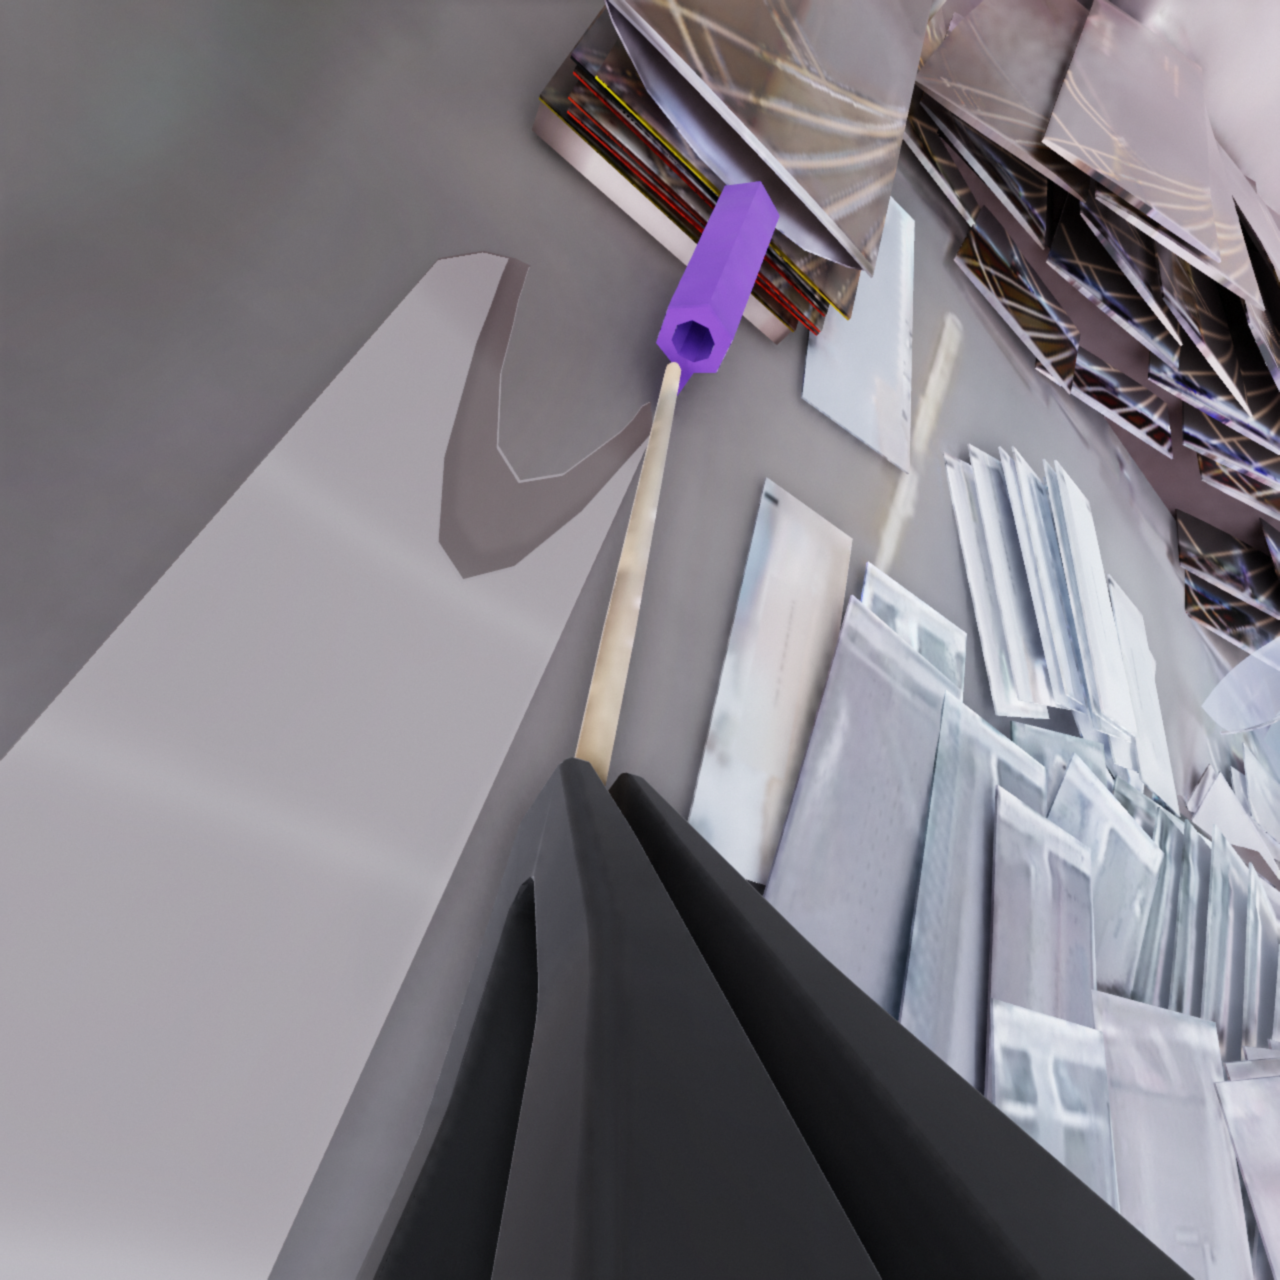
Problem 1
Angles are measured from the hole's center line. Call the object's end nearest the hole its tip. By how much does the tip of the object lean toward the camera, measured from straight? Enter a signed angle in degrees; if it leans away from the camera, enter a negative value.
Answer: -2°
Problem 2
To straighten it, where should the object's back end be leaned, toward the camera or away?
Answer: It should be leaned away from the camera.
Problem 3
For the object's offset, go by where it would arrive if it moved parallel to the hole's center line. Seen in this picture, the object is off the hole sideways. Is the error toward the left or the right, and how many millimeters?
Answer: Toward the left, 1.5 mm
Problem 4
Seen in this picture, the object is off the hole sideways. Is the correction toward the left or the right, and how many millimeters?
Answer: Toward the right, 1.5 mm
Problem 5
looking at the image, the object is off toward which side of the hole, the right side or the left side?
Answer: the left side
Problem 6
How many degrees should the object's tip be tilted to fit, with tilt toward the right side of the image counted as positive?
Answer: 8°
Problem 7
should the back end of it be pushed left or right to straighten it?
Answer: left
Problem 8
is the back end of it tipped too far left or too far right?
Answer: right
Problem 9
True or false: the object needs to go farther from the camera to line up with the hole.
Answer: False
